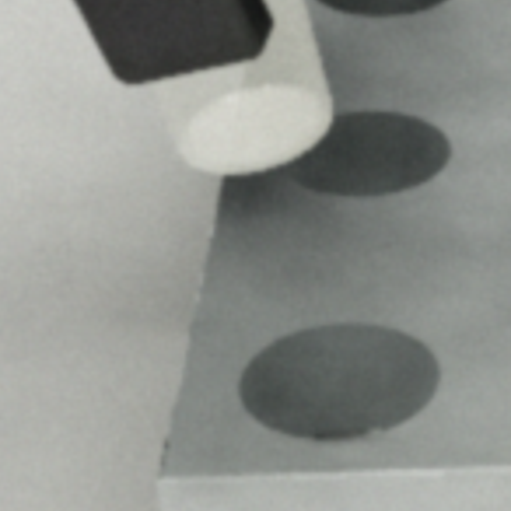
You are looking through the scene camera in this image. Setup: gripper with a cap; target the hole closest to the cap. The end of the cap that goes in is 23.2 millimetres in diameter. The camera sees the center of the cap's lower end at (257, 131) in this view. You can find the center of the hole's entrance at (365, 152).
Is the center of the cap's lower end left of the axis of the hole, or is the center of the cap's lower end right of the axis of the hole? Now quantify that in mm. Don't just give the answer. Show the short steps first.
Leading end at (257, 131), hole at (365, 152)
Gap along the axis ≈ 4.4 mm
Pushed straight in, it lands at (259, 157)
Its miss has a component of 106.1 px left
Scale that way ≈ 7.01 px/mm
Offset = 106.1 / 7.01 = 15.1 mm
Answer: 15.1 mm left

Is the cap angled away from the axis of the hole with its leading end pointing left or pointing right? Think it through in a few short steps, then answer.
Leading end at (257, 131)
10 mm back along its center line: (238, 73)
If it were straight, that would be at (250, 70)
The difference has a component of 12.9 px left
At about 7.27 px/mm, that's 12.9 / 7.27 = 1.8 mm
Its top leans asin(1.8 / 10) = 10° that way, so its leading end points right
Answer: Right

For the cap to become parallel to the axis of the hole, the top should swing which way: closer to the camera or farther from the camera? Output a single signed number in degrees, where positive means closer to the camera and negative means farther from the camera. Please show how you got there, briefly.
If it were straight, the cap would be seen about 60° from end-on
It's seen about 59° from end-on
Its top leans 60 - 59 = 1° closer to the camera, so its leading end points farther from the camera
Answer: -1

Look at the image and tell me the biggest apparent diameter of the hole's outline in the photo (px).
171

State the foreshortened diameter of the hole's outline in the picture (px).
84

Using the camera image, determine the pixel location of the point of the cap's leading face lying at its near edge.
(259, 173)

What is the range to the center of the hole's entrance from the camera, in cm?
33.2 cm

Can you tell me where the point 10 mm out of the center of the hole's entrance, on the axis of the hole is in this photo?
(361, 93)

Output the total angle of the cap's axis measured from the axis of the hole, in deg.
10
